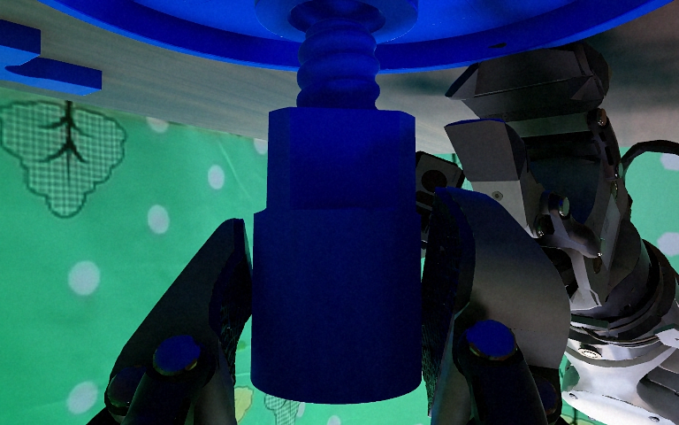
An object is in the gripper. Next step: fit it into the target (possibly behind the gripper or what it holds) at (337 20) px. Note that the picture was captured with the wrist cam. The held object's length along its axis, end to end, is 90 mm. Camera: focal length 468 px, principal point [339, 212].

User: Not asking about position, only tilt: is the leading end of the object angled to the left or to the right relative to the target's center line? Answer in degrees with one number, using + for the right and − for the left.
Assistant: -1
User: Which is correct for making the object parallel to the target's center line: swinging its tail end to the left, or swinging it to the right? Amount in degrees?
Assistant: Left, 1°
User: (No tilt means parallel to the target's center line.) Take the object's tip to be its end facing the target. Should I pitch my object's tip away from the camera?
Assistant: No.
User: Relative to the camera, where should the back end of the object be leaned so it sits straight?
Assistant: Away from the camera
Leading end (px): [338, 31]
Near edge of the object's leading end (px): [338, 15]
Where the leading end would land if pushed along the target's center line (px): [338, 20]
